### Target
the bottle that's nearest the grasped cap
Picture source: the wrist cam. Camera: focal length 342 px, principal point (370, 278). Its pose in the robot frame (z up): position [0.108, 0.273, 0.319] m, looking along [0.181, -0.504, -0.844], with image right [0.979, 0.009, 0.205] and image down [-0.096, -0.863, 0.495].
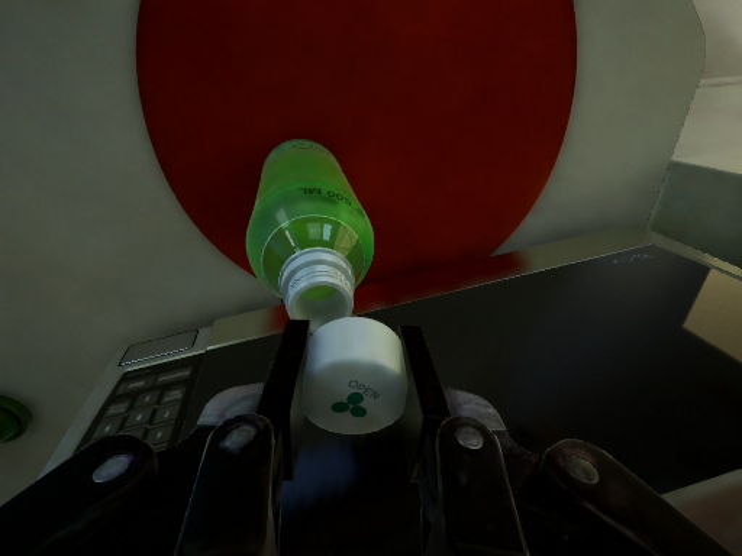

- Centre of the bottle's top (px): (321, 308)
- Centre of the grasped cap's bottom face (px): (354, 354)
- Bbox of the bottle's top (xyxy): [288, 281, 352, 334]
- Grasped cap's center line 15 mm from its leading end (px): (353, 393)
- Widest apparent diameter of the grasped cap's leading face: 98 px
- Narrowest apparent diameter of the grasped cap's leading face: 74 px
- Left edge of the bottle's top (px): (288, 315)
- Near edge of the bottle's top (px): (315, 281)
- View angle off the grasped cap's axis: 42 degrees
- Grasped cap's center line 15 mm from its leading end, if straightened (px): (363, 392)
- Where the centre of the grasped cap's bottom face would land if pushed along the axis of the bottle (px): (340, 297)
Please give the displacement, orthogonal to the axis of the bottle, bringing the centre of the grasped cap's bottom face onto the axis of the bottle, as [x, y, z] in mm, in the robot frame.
[-7.7, -4.1, 0.0]
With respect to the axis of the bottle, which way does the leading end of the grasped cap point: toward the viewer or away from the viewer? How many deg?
Away, 2 degrees
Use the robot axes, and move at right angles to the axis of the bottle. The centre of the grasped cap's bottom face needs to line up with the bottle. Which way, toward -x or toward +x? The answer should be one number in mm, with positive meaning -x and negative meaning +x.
8
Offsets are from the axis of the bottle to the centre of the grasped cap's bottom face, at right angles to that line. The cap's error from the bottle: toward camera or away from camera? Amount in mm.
Toward camera, 3 mm.
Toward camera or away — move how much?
3 mm away from the camera.
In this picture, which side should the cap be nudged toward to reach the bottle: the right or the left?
It should be nudged toward the left.
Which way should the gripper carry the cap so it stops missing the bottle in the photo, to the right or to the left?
It should carry it to the left.
